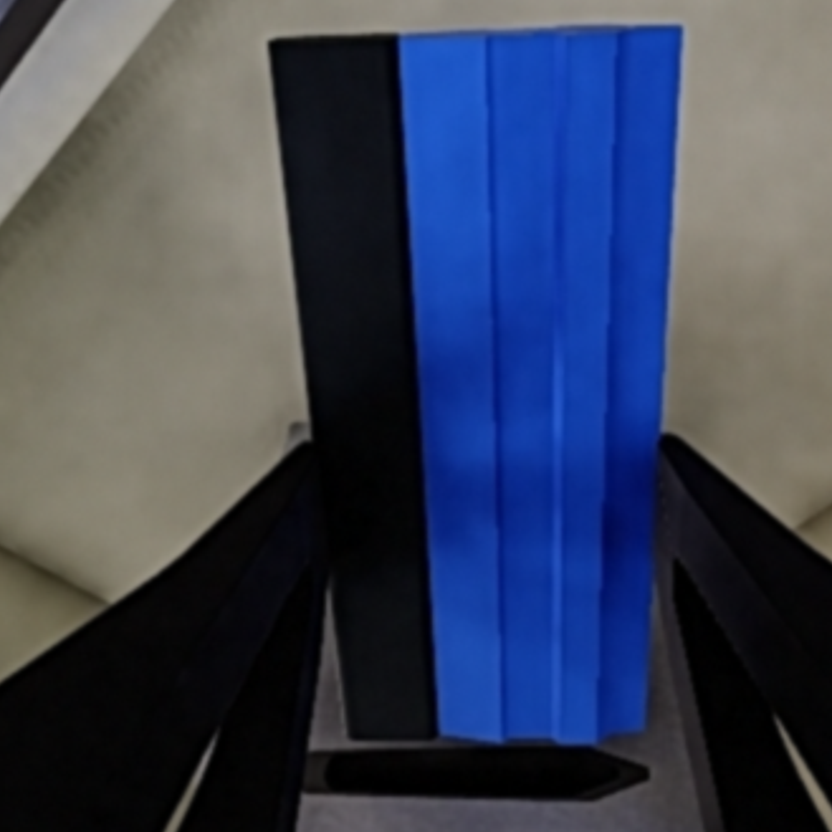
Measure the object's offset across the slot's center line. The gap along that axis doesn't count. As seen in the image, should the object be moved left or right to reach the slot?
Left

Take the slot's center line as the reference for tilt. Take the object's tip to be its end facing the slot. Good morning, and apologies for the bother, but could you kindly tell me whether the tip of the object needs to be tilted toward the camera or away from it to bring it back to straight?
Away

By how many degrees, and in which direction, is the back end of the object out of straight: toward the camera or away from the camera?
7°, away from the camera

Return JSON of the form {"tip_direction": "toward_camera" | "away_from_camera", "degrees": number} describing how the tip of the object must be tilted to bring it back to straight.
{"tip_direction": "away_from_camera", "degrees": 7}
